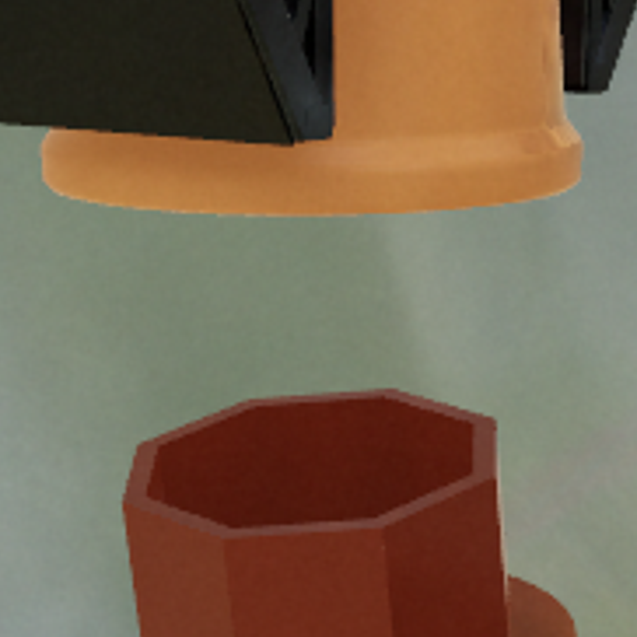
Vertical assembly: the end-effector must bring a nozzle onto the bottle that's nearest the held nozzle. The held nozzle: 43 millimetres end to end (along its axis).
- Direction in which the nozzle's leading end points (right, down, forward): [0.00, 0.96, 0.29]
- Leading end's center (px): (312, 183)
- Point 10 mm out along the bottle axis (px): (295, 309)
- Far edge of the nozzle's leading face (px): (304, 154)
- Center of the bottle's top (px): (311, 459)
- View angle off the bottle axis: 68°

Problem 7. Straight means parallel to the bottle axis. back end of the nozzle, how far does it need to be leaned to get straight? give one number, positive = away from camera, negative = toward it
-10°

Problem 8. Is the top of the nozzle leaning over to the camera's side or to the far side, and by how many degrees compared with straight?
To the far side, 10 degrees.
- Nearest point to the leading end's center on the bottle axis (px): (282, 179)
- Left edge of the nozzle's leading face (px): (42, 185)

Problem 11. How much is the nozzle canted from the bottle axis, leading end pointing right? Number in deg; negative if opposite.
-5

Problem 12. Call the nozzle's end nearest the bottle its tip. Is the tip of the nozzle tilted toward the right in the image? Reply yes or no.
no
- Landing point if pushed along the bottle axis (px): (341, 465)
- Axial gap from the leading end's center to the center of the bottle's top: 18.3 mm

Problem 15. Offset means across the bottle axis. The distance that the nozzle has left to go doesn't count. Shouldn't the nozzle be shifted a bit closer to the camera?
No

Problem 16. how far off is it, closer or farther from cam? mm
closer, 1.5 mm
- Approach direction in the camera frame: [0.09, 0.88, 0.46]
